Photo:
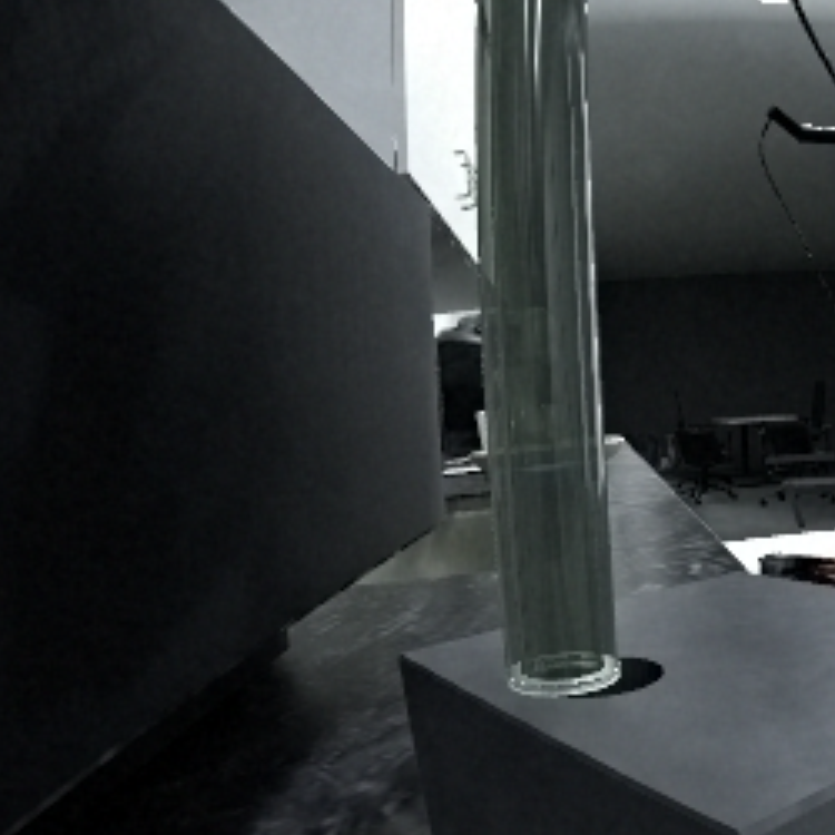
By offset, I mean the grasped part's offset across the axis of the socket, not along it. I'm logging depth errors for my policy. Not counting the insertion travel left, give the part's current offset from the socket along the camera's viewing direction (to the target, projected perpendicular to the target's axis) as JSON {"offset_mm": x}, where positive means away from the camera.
{"offset_mm": -7}
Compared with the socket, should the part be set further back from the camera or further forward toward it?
Further back
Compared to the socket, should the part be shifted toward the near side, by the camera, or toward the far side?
Toward the far side, 7 mm.
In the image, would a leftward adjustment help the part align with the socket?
No
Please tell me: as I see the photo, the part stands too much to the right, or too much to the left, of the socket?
Too much to the left
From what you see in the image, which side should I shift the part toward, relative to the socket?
The right
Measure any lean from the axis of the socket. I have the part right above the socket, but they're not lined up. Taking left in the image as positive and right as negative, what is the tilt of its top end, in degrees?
-1.8°
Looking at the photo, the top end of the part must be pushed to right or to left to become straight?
left
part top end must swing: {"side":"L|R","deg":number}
{"side":"L","deg":1.8}
